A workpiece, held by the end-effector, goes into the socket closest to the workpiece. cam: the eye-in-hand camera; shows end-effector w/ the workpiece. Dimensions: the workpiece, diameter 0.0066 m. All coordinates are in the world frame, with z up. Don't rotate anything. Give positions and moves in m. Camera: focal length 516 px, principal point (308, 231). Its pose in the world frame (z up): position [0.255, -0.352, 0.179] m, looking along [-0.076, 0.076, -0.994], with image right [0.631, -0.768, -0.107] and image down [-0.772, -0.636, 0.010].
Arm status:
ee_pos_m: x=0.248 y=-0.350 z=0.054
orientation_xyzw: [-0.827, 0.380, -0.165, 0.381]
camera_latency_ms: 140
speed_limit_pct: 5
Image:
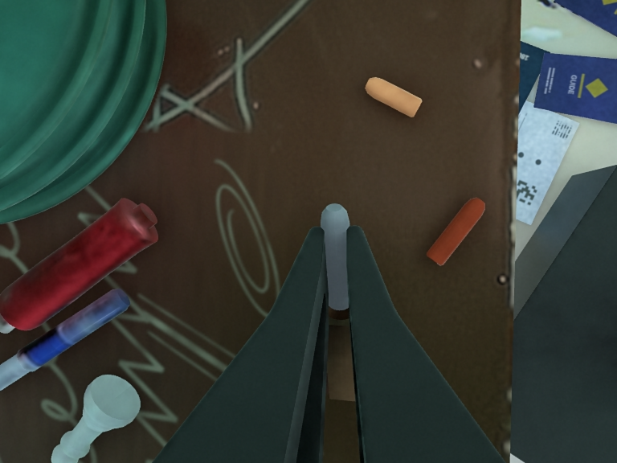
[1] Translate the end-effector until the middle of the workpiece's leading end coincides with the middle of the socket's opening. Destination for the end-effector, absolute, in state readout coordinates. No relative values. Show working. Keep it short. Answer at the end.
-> Now at x=0.248 y=-0.350 z=0.054
Move by x=-0.002 y=-0.002 z=-0.001
x: 0.248 - 0.002 = 0.246
y: -0.350 - 0.002 = -0.352
z: 0.054 - 0.001 = 0.053
Answer: x=0.246 y=-0.352 z=0.053
